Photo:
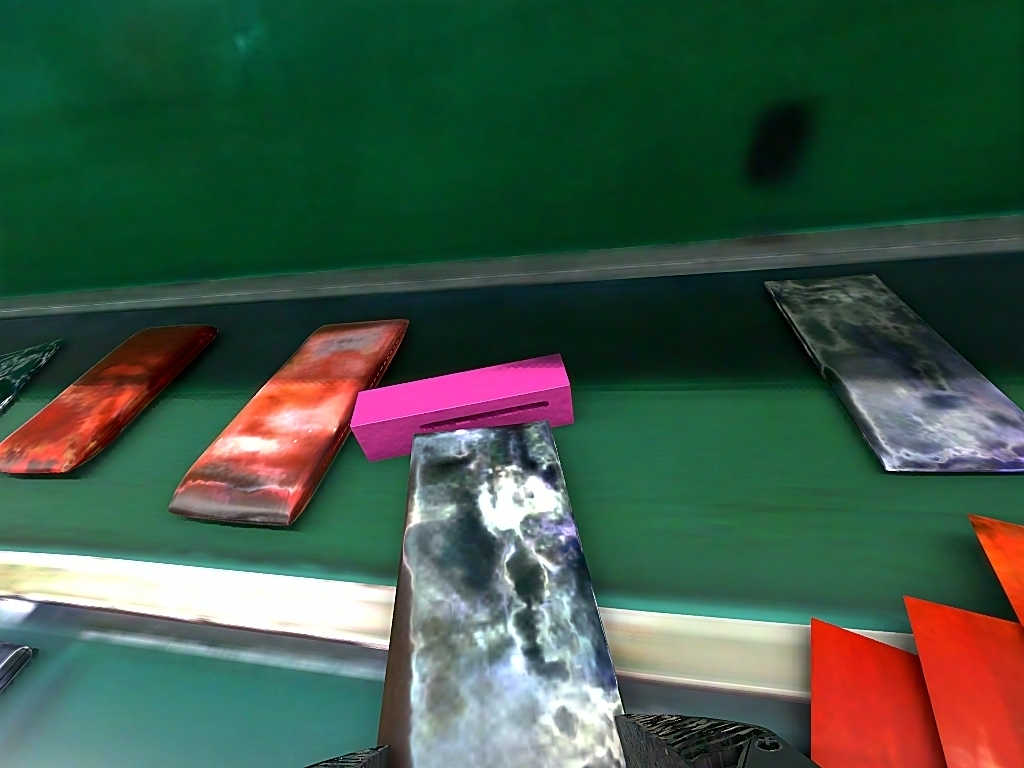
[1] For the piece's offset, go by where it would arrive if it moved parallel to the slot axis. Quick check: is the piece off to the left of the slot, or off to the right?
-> It's off to the left.

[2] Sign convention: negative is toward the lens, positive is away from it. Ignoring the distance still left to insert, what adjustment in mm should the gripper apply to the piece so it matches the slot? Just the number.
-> 1.9

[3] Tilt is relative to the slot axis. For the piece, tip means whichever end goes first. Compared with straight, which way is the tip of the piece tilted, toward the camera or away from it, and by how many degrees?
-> Away from the camera, 3°

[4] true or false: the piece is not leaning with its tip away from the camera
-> false

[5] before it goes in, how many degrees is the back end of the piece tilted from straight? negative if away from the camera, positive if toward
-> +3°

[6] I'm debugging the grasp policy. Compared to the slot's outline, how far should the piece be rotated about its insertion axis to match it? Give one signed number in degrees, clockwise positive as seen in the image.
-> -7°
